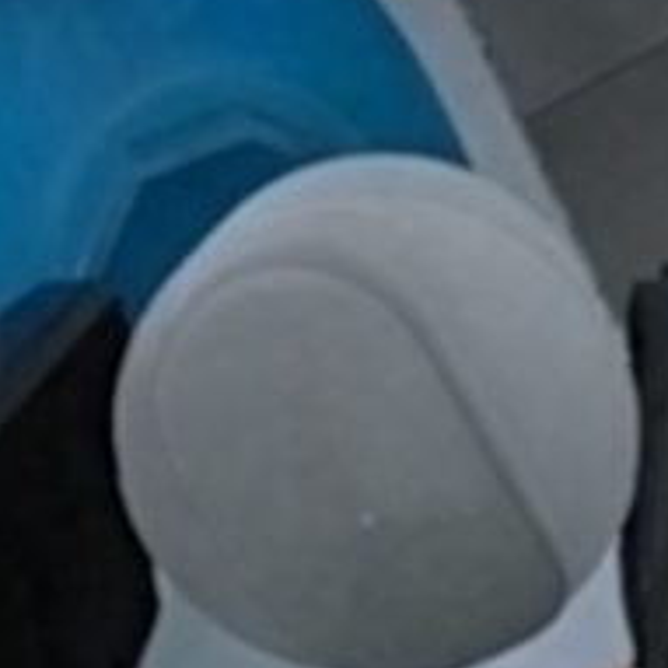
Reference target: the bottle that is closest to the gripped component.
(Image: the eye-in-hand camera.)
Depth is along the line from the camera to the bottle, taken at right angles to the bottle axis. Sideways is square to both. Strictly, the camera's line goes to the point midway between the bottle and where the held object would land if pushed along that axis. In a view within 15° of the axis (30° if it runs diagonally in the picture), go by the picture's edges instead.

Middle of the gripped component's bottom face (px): (384, 371)
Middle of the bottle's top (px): (244, 284)
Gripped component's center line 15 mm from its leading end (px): (374, 451)
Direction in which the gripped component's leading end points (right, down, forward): [-0.02, -0.39, 0.92]
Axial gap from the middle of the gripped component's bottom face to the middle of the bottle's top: 1.35 cm
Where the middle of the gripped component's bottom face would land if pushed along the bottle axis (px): (348, 316)

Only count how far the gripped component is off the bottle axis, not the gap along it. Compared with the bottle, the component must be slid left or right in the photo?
Left

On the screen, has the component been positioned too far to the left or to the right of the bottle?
It has been positioned too far to the right.

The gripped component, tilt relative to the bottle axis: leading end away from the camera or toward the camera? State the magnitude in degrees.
7.5 deg away

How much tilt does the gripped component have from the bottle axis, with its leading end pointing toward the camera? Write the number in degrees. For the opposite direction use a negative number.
-7.5

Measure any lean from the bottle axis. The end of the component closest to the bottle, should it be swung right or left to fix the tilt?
It should be swung left.

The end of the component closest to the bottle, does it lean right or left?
It leans right.

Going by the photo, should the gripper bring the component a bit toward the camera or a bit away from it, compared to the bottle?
A bit toward the camera, 6.7 mm.

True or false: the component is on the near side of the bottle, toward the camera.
False
